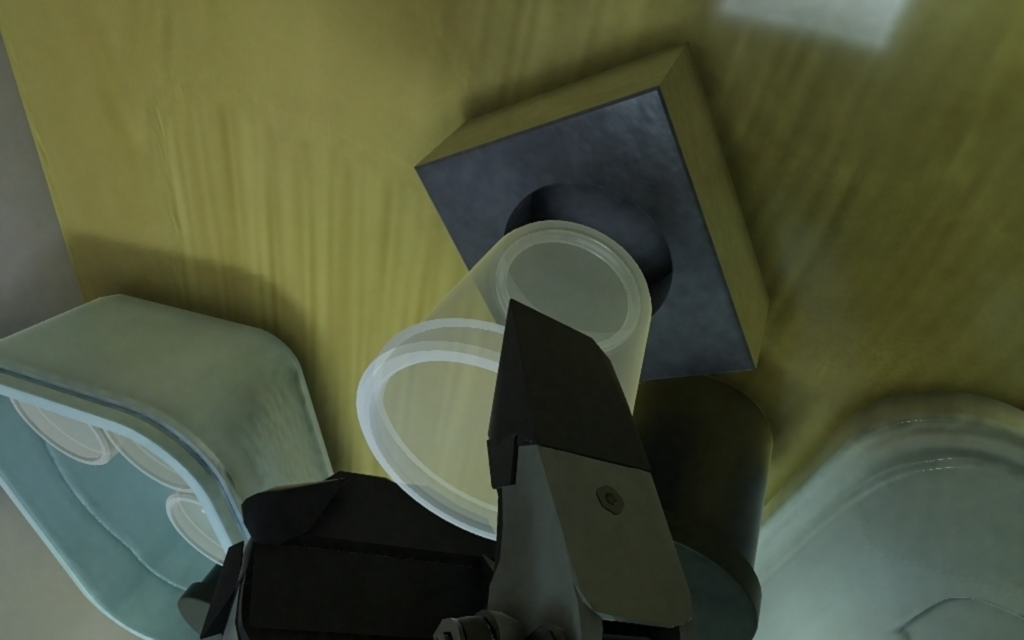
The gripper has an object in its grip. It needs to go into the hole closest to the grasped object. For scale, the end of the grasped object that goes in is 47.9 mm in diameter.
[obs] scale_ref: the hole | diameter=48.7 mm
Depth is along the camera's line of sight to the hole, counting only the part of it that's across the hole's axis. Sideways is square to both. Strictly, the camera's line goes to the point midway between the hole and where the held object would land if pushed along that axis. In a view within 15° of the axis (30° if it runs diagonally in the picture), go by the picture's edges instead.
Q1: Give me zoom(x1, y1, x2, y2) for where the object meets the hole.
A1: zoom(280, 110, 810, 640)
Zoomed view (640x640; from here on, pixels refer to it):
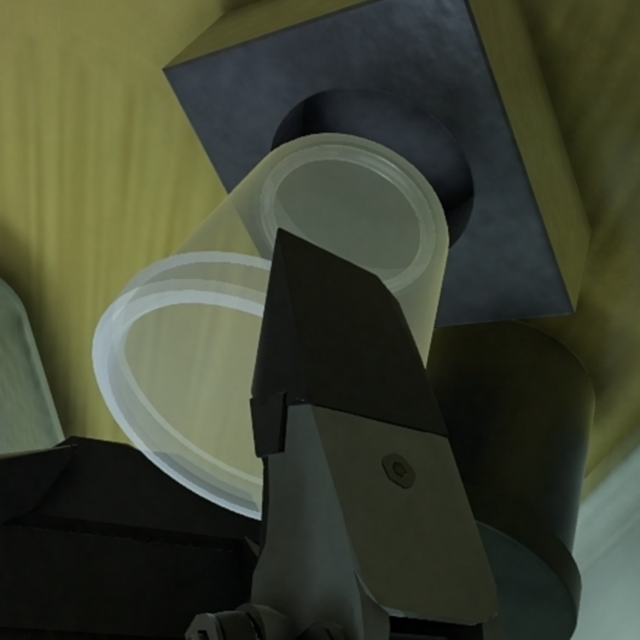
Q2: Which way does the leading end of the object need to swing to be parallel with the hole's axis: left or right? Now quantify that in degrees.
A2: right, 2°
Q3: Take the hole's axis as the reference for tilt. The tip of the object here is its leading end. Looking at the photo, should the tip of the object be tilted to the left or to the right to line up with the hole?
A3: To the right.
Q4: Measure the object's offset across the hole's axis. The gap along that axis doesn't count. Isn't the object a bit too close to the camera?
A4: Yes
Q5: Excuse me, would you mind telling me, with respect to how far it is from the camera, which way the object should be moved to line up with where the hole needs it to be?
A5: Farther from the camera
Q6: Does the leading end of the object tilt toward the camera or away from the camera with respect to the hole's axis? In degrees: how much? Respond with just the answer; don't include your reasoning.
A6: 0°
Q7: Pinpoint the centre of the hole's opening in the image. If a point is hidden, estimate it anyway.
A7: x=367, y=183
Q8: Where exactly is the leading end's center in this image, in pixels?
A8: x=347, y=219
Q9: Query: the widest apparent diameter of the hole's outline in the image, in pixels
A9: 213 px
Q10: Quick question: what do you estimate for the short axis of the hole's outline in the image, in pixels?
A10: 172 px
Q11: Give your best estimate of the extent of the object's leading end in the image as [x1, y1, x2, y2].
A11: [253, 130, 448, 298]
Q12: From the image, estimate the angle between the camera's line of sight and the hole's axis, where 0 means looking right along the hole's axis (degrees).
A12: 37°
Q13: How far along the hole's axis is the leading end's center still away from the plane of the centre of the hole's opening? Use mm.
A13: 17.6 mm
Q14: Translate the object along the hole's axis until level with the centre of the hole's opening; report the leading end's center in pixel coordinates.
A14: x=372, y=177
